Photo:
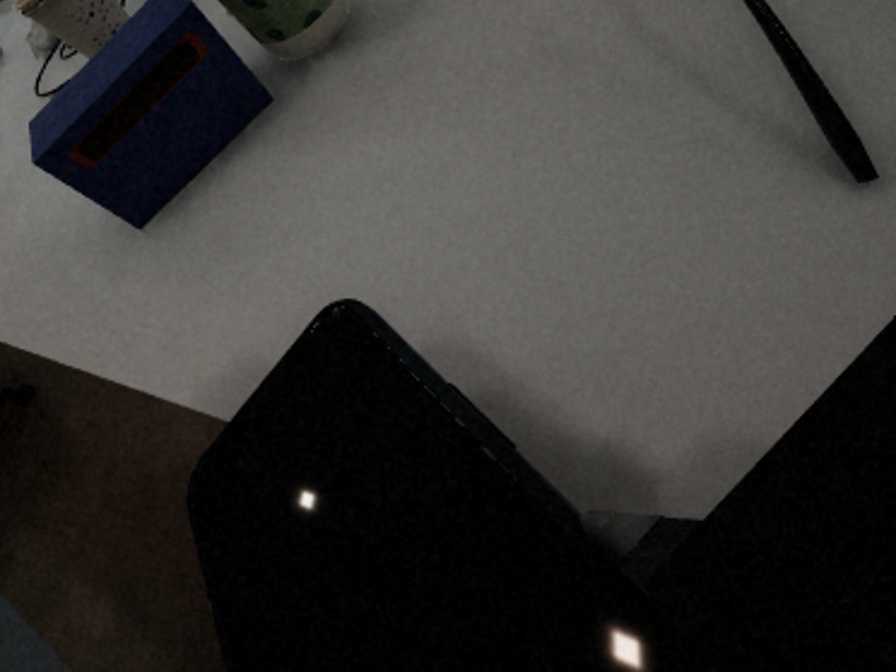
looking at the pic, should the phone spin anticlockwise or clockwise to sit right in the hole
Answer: clockwise
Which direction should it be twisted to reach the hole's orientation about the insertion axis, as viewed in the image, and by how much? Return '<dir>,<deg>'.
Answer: clockwise,5
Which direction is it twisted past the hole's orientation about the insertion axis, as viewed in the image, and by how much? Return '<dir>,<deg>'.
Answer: counterclockwise,5
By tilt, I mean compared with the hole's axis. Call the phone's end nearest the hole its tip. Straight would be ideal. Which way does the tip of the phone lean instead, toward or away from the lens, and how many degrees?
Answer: Away from the lens, 12°
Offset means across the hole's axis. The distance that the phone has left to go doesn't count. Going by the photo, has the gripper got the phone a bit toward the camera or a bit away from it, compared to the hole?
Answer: A bit away from the camera, 27 mm.
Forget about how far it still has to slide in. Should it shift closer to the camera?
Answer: Yes
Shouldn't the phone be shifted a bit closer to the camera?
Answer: Yes
